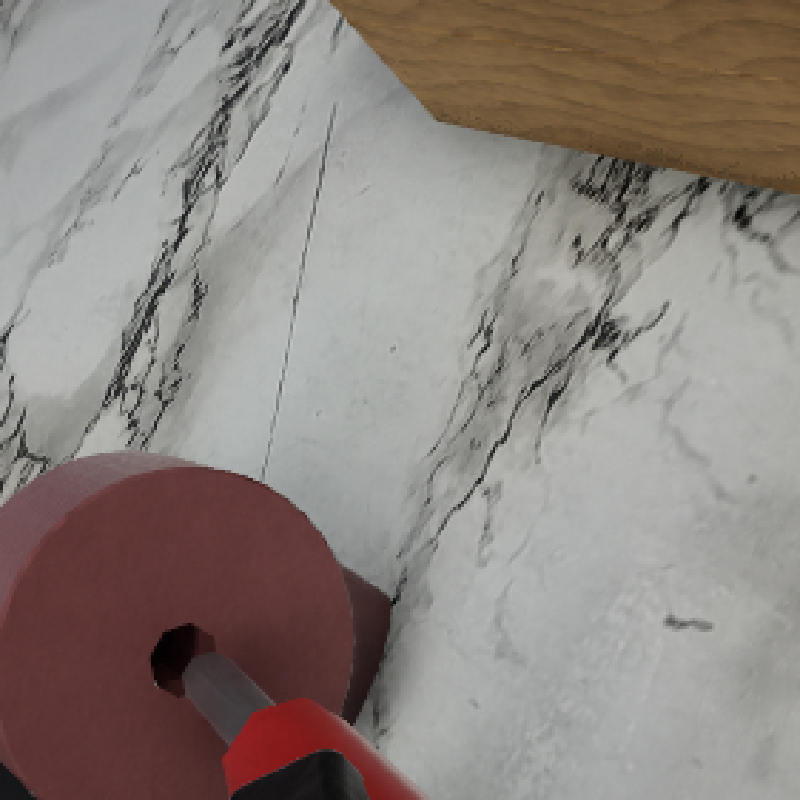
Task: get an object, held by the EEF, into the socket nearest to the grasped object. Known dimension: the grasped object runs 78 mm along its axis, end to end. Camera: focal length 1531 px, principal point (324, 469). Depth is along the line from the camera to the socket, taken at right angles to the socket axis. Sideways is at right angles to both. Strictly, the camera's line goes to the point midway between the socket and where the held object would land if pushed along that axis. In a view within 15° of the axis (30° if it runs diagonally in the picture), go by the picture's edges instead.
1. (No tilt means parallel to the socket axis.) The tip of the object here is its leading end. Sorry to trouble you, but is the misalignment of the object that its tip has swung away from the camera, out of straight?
Yes

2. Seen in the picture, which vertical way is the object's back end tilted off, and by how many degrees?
Down, 7°

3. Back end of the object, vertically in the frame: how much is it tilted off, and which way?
7°, down

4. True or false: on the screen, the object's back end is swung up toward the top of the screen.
False
